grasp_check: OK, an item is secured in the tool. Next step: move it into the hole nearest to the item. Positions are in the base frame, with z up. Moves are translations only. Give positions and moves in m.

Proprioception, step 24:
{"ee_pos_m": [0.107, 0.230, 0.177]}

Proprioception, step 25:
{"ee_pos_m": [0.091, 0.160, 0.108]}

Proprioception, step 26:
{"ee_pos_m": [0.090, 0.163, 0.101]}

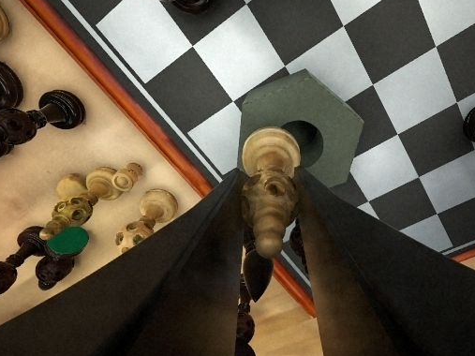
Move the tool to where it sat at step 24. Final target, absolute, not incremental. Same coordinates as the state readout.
[0.107, 0.230, 0.177]
